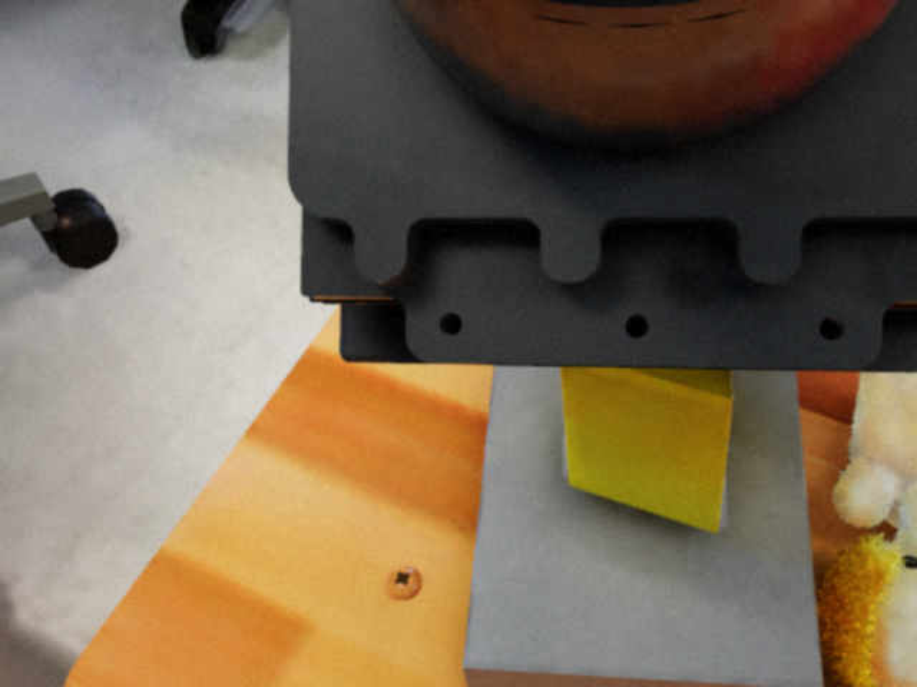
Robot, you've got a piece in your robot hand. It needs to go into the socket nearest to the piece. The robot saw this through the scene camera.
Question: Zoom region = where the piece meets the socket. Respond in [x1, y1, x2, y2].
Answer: [370, 110, 880, 620]
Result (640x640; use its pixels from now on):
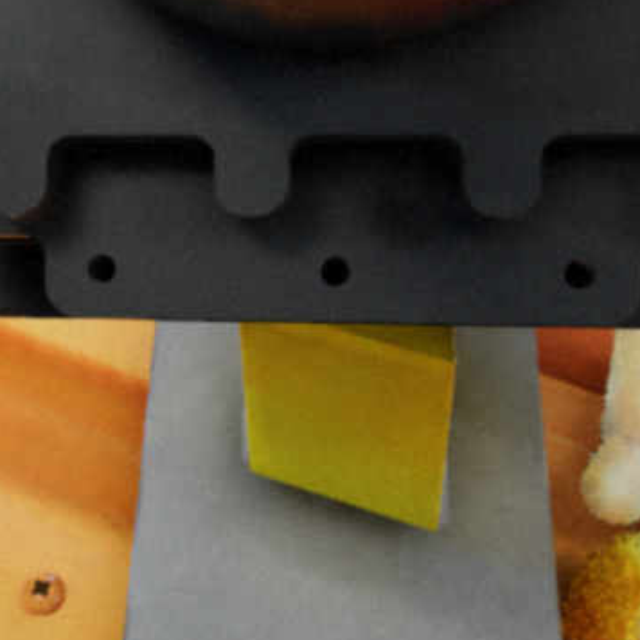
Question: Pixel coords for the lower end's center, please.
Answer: (342, 394)
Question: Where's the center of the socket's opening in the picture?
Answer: (343, 374)
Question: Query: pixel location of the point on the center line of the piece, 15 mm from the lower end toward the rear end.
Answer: (343, 333)
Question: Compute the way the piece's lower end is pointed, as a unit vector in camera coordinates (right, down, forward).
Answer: [0.11, 0.64, 0.76]
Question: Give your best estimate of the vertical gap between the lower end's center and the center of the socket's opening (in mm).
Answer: 2.5 mm
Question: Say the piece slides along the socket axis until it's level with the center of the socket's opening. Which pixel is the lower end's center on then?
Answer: (342, 403)
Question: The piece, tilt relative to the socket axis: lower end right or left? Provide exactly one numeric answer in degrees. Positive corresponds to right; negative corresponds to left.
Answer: 1
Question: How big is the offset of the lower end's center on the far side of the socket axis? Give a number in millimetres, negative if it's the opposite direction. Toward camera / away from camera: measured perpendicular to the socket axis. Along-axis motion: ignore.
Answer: -5.3
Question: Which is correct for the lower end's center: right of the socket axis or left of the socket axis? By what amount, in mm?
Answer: Left, 0.1 mm
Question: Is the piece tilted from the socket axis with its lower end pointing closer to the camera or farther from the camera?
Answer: Closer
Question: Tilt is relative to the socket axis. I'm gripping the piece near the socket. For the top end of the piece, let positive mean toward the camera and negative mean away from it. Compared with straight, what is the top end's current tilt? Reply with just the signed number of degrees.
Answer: -3
